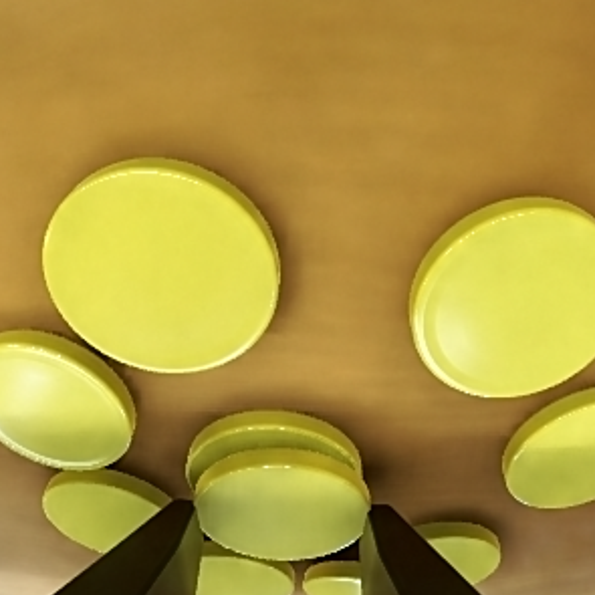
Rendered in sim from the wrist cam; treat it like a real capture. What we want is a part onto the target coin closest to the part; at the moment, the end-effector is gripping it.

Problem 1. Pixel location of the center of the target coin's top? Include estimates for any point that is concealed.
(272, 485)
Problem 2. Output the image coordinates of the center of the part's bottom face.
(282, 501)
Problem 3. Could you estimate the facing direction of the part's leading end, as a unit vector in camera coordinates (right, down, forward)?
[0.05, -0.65, 0.76]
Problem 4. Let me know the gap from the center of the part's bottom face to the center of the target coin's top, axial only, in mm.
1.1
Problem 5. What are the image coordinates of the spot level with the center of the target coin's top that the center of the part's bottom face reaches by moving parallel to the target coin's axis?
(282, 495)
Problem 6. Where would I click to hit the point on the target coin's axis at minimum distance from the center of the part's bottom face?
(272, 491)
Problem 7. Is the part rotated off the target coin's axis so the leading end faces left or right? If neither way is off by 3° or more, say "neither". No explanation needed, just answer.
neither
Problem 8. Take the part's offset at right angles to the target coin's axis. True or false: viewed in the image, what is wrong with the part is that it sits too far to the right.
True
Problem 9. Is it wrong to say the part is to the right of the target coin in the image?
No
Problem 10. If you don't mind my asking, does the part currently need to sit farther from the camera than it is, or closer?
closer
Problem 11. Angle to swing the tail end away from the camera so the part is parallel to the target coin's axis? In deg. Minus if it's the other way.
+1
